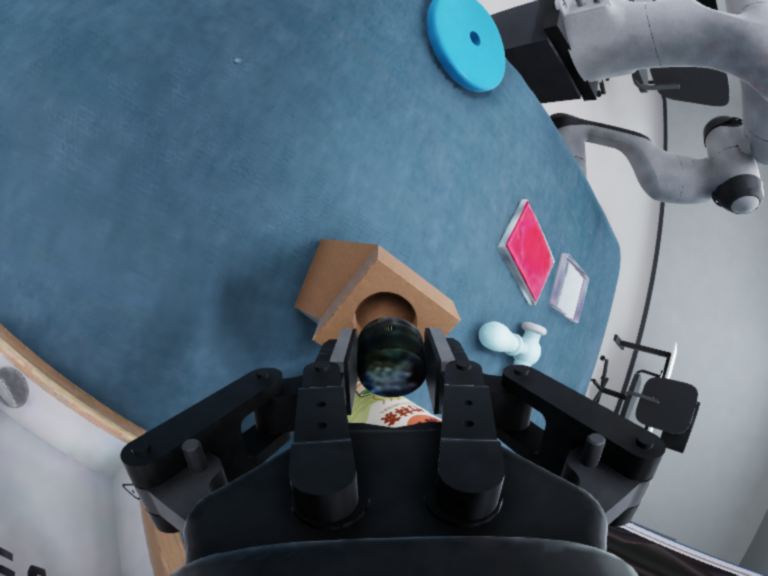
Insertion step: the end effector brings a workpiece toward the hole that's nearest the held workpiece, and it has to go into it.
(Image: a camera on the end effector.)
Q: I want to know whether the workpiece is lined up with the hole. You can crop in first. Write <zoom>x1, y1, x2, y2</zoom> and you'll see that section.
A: <zoom>290, 240, 460, 410</zoom>
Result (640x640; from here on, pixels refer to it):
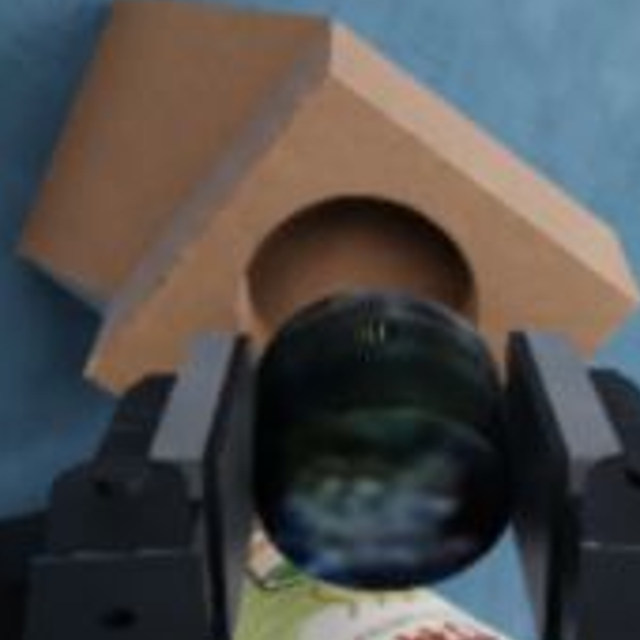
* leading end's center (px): (378, 385)
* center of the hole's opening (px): (359, 310)
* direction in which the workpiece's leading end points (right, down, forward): [-0.03, -0.55, 0.83]
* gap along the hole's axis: 26.9 mm
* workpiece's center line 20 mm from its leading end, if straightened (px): (380, 479)
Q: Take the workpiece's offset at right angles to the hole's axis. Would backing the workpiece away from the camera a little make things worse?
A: No
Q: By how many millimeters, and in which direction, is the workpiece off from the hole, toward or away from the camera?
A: 3.6 mm toward the camera
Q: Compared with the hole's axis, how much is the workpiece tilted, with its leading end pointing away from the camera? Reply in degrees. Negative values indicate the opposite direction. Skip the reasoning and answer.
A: -12
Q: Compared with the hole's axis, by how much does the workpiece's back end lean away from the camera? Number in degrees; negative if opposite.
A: 12
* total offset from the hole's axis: 4.2 mm
